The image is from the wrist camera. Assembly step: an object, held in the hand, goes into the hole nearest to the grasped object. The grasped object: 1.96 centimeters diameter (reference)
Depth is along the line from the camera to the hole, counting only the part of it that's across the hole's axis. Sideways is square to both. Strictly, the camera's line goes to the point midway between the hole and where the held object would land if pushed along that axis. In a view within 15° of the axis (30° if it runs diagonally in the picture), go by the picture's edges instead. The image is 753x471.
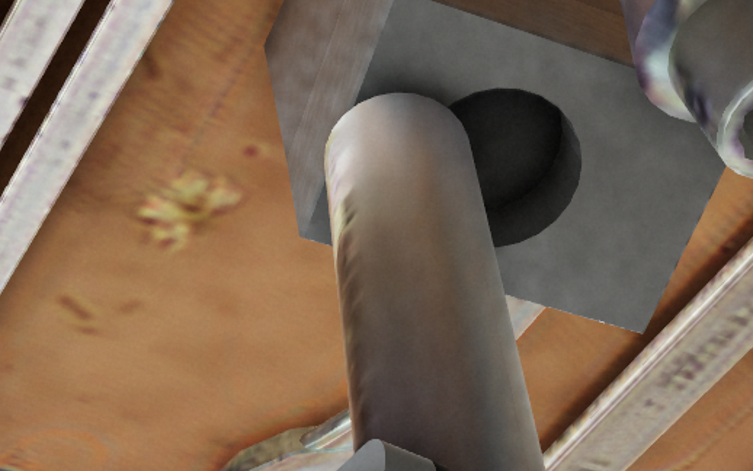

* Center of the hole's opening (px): [497, 169]
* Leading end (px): [397, 158]
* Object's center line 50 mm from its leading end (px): [436, 391]
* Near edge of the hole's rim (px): [467, 94]
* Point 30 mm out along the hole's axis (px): [544, 268]
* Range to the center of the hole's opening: 20.8 cm
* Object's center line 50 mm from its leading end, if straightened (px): [459, 341]
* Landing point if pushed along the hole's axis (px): [396, 153]
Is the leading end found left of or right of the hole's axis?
Left
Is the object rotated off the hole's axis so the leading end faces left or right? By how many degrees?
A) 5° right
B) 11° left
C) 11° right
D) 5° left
A
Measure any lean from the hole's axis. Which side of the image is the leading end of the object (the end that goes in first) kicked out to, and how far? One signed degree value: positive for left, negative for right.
-5°
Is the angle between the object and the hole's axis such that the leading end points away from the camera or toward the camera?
Toward
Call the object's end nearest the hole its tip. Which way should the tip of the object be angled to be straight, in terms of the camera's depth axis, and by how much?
Away from the camera, 6°
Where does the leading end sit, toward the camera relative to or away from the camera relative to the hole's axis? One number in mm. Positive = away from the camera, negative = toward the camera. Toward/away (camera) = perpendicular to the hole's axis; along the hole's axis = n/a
-8.0
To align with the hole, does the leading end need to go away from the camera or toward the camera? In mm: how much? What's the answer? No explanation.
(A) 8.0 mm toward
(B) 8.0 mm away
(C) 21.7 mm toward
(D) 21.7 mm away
B
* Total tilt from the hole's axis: 8°
